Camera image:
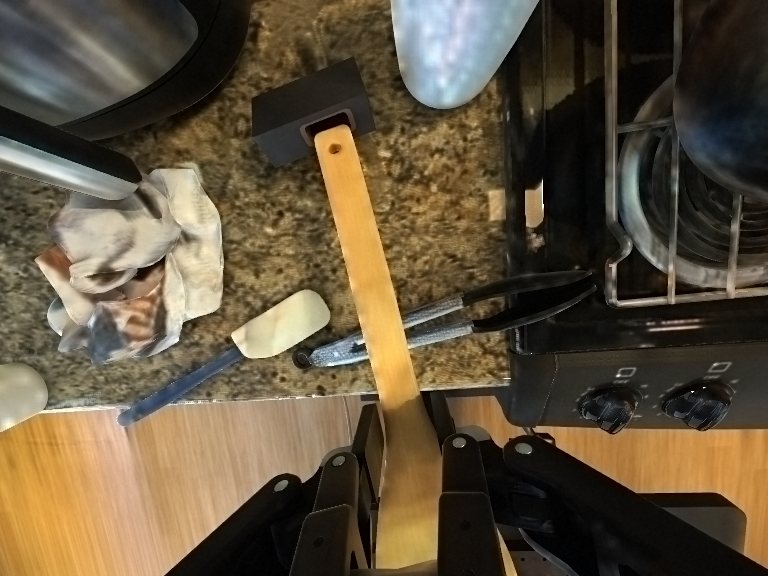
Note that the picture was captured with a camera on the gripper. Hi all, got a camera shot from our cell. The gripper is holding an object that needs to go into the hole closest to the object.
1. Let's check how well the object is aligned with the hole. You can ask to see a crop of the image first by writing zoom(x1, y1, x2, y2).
zoom(230, 100, 430, 300)
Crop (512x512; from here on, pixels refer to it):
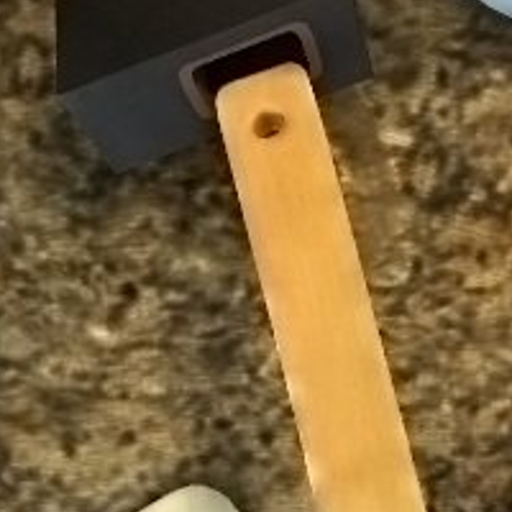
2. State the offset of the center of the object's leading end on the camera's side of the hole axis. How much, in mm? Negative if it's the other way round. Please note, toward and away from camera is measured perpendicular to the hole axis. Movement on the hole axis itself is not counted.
-0.3
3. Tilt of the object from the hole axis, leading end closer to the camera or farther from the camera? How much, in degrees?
9 degrees closer
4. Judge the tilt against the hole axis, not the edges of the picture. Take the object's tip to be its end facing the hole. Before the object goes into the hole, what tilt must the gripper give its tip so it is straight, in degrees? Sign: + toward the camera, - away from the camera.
-9°
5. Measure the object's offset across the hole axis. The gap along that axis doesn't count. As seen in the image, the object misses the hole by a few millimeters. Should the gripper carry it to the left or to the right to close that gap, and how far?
To the left, 1.7 mm
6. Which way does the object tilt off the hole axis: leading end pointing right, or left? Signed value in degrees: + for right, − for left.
-1
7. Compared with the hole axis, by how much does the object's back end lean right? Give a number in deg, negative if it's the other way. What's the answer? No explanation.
1
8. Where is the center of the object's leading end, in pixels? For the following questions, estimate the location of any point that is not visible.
(260, 81)
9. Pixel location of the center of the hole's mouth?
(252, 72)
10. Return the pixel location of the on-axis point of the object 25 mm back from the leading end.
(278, 153)
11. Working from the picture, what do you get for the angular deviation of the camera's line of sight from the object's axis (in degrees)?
42
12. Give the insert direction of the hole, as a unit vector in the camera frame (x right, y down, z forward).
[-0.23, -0.87, 0.43]
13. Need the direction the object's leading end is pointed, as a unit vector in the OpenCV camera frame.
[-0.25, -0.93, 0.27]
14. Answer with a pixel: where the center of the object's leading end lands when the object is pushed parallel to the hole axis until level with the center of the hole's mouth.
(258, 72)
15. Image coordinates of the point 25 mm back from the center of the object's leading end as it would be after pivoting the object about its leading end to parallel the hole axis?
(273, 140)
